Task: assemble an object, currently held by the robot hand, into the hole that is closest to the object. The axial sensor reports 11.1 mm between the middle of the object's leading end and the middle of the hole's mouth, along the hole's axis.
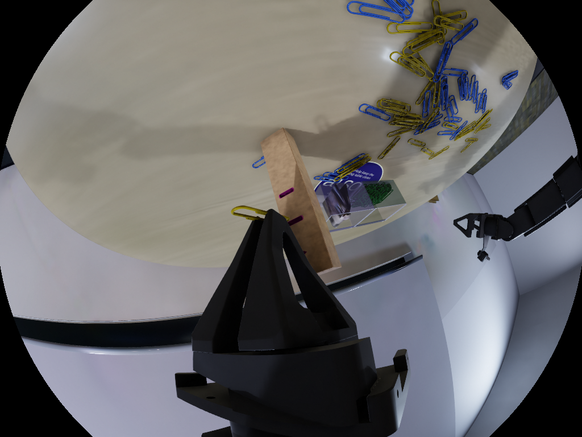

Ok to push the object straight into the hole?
Not yet. Tilt the object's rear end 5° toward the top of the picture and 2° away from the viewer, pivoting on its leading end. Move the object 3 mm toward the top of the picture. Then guide it straight in.
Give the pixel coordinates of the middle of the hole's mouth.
(294, 221)
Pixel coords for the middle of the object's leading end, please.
(286, 221)
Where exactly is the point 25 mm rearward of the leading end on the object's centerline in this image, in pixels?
(263, 216)
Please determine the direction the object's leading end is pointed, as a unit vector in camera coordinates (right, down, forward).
[0.50, 0.12, 0.86]
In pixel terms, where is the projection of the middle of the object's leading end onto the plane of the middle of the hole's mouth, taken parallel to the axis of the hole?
(294, 224)
